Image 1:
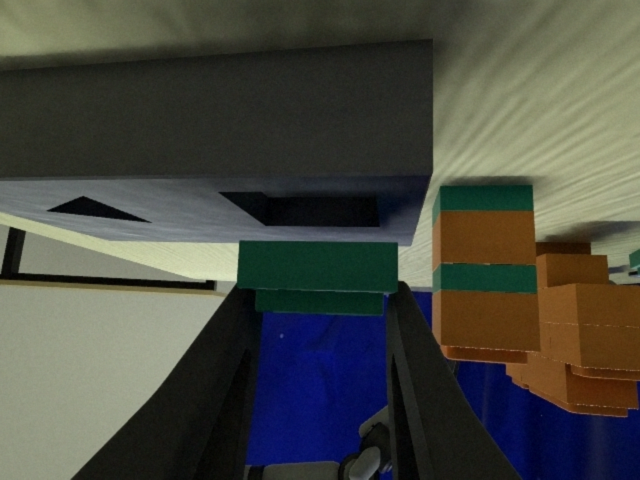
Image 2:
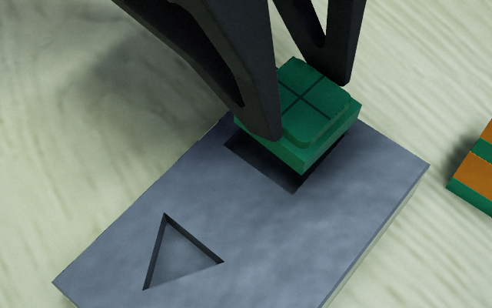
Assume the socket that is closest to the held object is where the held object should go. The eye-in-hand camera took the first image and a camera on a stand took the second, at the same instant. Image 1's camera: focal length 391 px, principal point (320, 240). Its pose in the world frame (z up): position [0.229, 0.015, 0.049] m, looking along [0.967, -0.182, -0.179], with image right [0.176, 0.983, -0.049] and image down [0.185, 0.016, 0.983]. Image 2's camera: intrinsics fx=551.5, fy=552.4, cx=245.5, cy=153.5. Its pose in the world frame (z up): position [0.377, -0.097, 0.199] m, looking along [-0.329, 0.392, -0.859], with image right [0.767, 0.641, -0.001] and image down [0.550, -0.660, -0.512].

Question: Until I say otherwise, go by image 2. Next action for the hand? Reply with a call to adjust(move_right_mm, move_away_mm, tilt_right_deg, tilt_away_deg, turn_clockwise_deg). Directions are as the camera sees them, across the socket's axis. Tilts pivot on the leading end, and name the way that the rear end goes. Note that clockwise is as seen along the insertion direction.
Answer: adjust(-3.3, -2.9, -2, 0, -3)
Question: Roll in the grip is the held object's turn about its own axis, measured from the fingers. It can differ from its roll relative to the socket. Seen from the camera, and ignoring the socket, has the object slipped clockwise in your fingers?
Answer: No
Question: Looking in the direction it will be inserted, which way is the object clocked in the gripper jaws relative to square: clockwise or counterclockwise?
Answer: Counterclockwise
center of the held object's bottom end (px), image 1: (325, 251)
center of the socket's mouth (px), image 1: (309, 211)
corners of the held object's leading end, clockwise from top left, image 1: (238, 240), (398, 242), (390, 259), (276, 257)
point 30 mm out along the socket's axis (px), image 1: (302, 341)
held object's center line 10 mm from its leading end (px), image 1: (324, 293)
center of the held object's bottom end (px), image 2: (295, 120)
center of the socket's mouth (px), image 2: (284, 140)
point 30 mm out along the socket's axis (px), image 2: (289, 90)
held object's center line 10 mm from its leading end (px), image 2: (298, 104)
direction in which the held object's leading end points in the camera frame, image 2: [-0.03, 0.50, 0.86]
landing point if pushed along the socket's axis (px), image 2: (293, 134)
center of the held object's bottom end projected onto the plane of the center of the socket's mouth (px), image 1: (327, 213)
